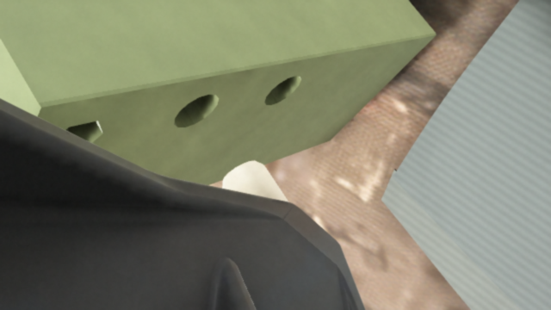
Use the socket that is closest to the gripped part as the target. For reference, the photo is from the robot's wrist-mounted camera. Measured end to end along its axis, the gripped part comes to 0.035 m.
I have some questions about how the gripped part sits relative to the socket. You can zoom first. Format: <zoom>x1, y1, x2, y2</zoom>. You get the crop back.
<zoom>110, 0, 290, 180</zoom>
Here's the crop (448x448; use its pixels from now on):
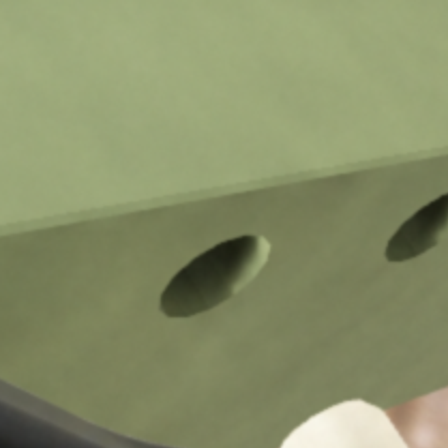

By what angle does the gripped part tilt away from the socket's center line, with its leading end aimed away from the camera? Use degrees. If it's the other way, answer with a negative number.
-2

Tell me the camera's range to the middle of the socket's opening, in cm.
10.3 cm

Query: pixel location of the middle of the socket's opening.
(215, 277)

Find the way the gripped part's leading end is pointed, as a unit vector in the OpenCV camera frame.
[-0.54, -0.81, 0.22]

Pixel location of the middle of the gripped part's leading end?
(318, 422)

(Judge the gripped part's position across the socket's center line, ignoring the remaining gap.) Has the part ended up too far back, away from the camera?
No

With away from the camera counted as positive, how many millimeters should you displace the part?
1.7 mm

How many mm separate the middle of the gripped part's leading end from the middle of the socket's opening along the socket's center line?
13.5 mm

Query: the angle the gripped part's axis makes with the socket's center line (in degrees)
2 degrees

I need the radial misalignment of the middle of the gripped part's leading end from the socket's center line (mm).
1.8 mm
